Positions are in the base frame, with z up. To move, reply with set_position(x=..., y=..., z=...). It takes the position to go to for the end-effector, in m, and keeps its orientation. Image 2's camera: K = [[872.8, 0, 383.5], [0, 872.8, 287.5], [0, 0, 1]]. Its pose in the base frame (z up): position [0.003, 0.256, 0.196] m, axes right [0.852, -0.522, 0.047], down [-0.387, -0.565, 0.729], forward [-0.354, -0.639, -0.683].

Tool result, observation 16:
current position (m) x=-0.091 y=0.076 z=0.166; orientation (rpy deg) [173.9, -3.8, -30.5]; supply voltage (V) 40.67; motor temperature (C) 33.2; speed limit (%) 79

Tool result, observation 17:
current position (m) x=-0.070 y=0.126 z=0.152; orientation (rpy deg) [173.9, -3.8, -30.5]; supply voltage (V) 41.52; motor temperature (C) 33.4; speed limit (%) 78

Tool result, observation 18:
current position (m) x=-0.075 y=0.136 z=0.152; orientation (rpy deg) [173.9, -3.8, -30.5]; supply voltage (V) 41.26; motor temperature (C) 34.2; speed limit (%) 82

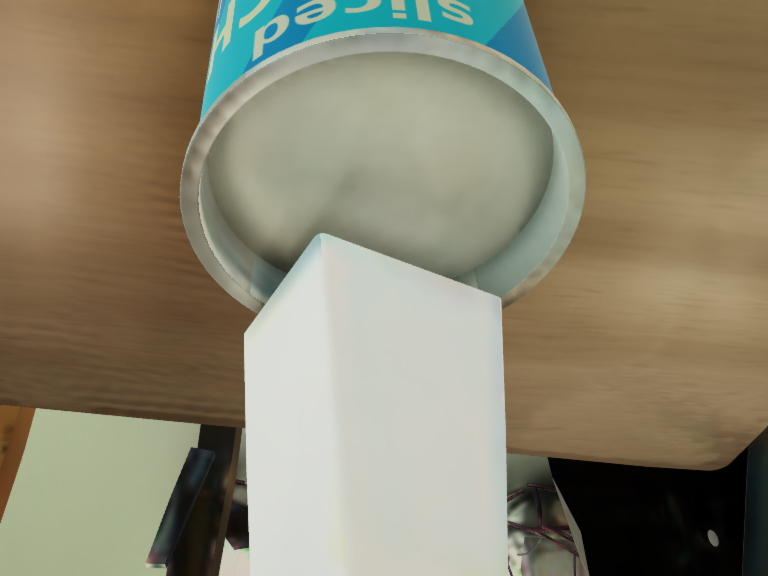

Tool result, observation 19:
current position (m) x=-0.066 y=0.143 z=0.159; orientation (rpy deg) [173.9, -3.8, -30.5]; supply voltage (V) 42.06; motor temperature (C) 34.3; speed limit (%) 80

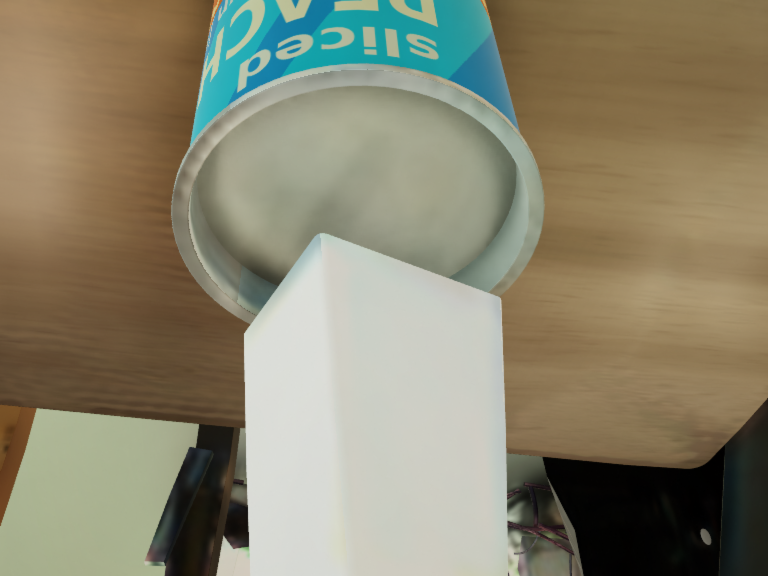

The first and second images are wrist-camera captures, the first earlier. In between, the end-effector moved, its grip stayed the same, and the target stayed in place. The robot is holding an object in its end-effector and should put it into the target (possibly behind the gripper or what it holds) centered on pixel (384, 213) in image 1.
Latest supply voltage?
42.06 V

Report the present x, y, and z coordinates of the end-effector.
x=-0.066 y=0.143 z=0.159
